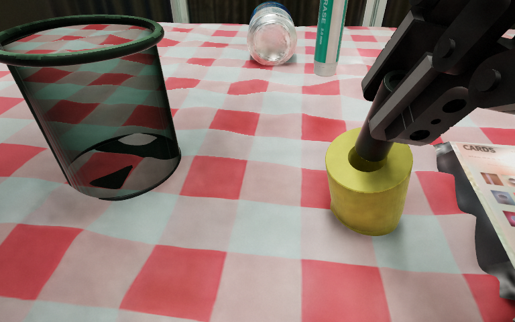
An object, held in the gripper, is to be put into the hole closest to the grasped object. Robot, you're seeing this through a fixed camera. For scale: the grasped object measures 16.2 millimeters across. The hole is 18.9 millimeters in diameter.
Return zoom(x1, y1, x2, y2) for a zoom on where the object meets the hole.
zoom(320, 110, 420, 210)
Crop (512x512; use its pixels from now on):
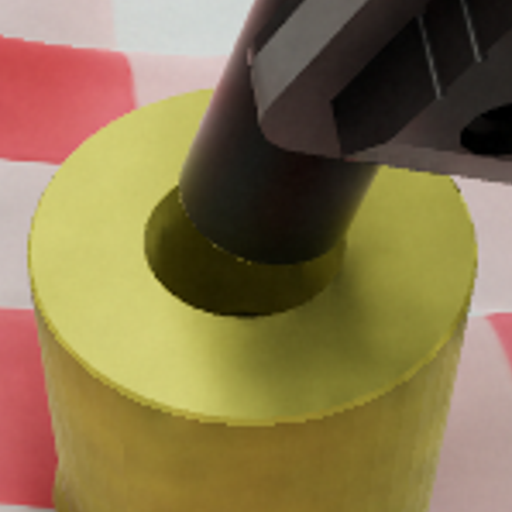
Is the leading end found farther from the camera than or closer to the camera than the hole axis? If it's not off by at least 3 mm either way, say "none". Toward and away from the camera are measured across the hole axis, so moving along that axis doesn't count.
none
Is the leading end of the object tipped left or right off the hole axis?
Left
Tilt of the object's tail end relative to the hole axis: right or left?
Right
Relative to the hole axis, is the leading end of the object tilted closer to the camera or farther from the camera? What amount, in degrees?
4 degrees farther
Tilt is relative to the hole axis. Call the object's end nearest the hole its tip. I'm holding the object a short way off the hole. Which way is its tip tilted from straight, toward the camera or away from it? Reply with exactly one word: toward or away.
away
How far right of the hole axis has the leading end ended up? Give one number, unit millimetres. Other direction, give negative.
2
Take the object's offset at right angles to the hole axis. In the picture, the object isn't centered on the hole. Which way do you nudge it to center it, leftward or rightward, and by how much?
Leftward, 2 mm
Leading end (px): (264, 195)
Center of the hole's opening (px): (242, 239)
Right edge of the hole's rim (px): (346, 240)
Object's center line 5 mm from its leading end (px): (279, 165)
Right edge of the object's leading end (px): (353, 207)
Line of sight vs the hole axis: 37 degrees
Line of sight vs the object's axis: 37 degrees
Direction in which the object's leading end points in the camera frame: [0.05, 0.52, 0.85]
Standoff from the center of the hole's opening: 7 mm
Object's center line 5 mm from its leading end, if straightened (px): (265, 161)
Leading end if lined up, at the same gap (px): (243, 194)
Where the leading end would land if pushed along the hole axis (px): (263, 240)
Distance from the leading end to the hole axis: 2 mm
